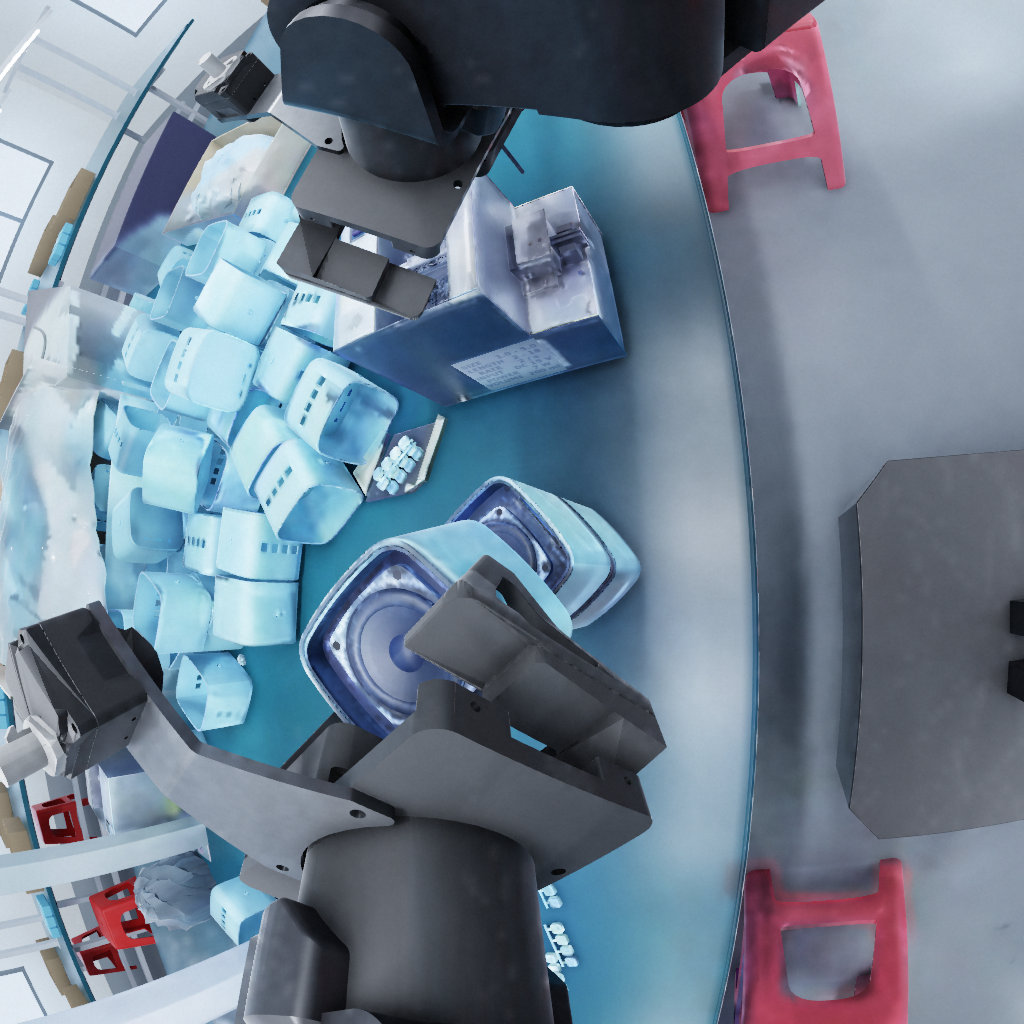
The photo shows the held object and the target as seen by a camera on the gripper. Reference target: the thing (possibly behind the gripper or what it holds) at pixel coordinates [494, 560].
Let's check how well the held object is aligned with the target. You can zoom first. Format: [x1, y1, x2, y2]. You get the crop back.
[270, 340, 690, 760]
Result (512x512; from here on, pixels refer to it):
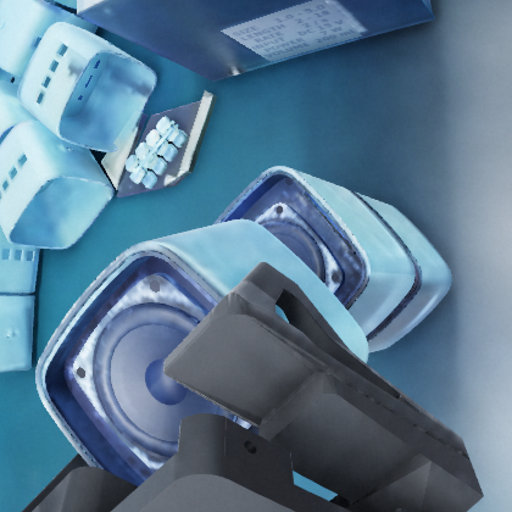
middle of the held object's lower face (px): (247, 342)
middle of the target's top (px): (273, 268)
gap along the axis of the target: 44.2 mm
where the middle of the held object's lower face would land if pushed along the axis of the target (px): (302, 335)

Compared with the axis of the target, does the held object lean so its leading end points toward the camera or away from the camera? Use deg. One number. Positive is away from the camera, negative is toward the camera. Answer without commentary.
9

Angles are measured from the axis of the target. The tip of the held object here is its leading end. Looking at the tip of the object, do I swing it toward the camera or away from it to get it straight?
Toward

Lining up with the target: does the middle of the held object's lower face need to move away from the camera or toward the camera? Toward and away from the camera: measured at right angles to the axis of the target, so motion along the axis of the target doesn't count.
away

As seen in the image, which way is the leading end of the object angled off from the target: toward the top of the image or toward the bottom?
top

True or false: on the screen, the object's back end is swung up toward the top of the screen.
False

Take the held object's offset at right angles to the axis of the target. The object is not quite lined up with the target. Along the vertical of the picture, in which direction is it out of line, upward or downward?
Downward

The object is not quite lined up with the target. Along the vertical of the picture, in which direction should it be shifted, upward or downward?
Upward
